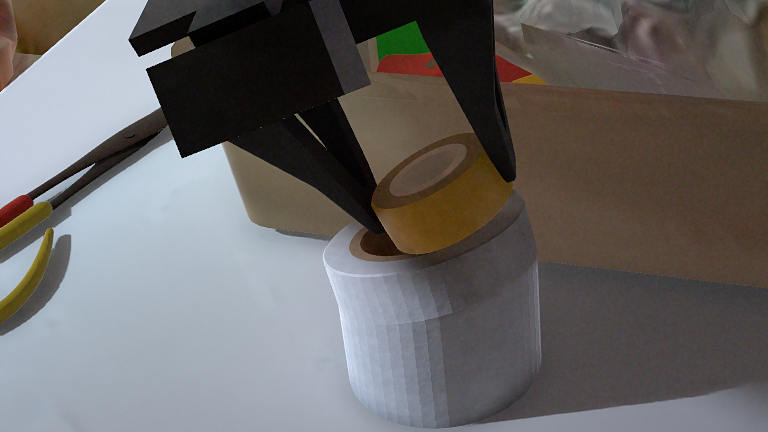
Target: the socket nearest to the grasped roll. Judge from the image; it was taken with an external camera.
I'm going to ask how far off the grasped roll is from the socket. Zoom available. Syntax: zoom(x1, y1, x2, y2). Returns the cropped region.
zoom(290, 70, 620, 400)
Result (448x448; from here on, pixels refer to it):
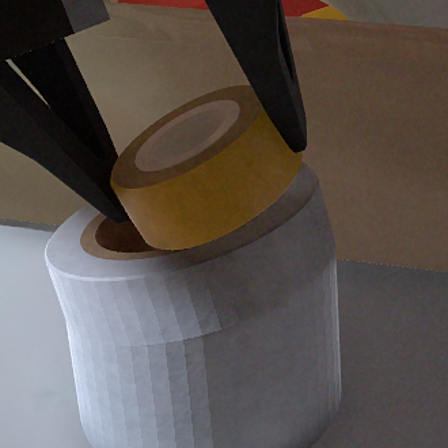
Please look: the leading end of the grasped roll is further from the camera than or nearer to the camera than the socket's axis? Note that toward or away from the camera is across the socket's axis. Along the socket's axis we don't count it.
Nearer
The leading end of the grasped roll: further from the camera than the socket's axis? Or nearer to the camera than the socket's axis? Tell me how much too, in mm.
Nearer, 21.2 mm
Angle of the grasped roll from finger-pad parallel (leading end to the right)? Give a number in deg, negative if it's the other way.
5
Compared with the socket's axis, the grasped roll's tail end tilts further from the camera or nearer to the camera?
Nearer
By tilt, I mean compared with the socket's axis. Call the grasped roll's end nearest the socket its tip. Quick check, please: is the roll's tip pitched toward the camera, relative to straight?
No
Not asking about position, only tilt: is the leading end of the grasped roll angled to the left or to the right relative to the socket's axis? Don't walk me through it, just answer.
Right
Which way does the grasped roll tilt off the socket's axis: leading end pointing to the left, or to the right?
Right
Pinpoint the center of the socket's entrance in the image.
(179, 212)
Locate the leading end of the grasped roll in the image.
(224, 197)
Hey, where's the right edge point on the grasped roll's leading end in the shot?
(303, 153)
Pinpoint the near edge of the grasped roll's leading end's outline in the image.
(237, 232)
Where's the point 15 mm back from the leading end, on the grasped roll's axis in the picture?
(194, 147)
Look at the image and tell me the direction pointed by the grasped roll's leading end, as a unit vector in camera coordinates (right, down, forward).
[0.49, 0.79, 0.36]
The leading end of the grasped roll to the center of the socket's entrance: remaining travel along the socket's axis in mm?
8.1 mm
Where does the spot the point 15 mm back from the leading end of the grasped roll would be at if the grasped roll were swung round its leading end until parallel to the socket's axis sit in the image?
(206, 140)
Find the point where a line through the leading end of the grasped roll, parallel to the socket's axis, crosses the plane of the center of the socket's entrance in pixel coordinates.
(233, 227)
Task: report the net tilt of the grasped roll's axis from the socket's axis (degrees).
13°
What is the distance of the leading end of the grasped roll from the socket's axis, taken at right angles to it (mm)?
24.1 mm
